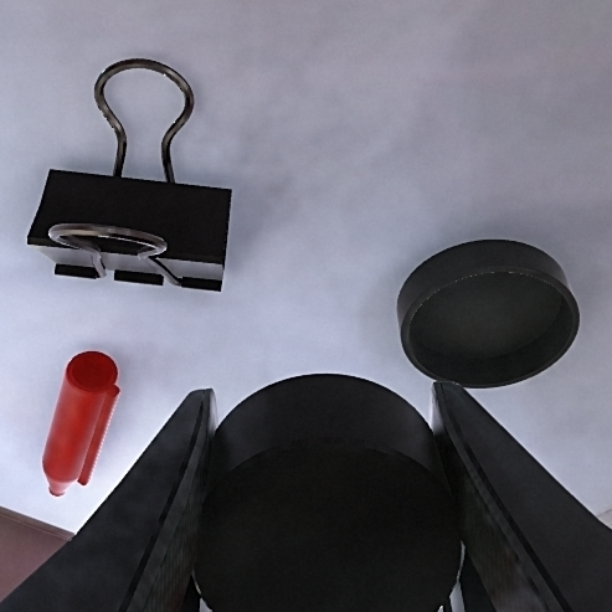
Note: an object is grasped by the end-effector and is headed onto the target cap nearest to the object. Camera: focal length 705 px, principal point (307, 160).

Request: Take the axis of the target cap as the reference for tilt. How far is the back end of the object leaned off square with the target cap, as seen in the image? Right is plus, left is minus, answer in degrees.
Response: 5°
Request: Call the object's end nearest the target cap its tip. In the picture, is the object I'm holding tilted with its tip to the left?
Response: Yes
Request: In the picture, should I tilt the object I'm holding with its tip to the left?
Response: No
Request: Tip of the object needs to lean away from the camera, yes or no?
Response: No
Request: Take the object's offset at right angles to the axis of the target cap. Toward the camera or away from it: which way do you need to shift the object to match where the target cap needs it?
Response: Away
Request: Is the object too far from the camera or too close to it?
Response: Too close to the camera, by 14.3 mm.
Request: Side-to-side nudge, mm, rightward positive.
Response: 27.9 mm
